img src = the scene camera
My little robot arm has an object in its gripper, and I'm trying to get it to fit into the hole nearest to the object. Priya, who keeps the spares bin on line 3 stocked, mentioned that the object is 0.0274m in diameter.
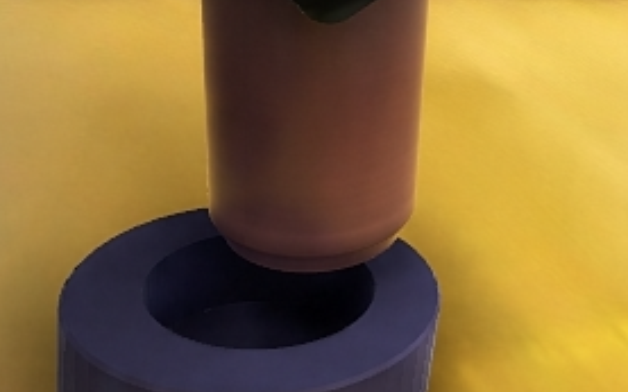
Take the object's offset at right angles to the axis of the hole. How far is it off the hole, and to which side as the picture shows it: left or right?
5.8 mm to the right
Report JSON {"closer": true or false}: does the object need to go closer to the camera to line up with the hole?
{"closer": true}
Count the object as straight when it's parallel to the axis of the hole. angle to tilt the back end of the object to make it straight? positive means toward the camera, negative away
-4°
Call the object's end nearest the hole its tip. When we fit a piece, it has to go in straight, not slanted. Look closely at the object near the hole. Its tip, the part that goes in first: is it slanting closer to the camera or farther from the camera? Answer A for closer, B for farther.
B
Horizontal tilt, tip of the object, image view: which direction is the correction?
Left
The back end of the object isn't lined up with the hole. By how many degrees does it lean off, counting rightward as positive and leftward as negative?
-4°
